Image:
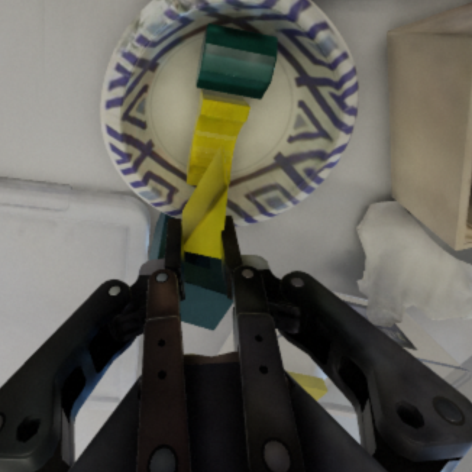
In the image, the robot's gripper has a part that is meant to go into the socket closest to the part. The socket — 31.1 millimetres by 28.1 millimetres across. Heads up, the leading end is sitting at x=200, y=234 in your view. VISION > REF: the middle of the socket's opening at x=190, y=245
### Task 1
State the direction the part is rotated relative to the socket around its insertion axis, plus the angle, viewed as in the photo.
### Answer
counterclockwise, 6.9°

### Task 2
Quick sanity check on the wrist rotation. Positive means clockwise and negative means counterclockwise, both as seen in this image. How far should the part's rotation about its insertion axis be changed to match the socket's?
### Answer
6.9°

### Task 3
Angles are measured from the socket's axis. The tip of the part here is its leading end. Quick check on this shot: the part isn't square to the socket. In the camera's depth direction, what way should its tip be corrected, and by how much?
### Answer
Toward the camera, 14.7°

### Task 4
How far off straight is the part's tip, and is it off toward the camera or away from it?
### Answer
14.7°, away from the camera
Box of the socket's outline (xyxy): [168, 224, 210, 269]
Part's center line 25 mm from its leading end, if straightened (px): x=217, y=202

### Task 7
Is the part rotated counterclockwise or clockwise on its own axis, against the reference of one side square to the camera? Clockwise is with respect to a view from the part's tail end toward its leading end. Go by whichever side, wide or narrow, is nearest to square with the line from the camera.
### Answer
Counterclockwise

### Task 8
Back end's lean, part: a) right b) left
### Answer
a

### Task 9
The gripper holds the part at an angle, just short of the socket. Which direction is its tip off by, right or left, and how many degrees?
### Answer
Left, 5.3 degrees

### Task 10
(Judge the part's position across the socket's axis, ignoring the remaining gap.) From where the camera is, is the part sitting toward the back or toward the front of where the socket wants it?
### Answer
front

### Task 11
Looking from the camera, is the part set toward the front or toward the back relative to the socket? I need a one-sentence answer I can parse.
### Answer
It is set toward the front.
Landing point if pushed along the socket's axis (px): x=189, y=254
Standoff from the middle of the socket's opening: 18.3 mm
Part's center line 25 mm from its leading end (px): x=217, y=210
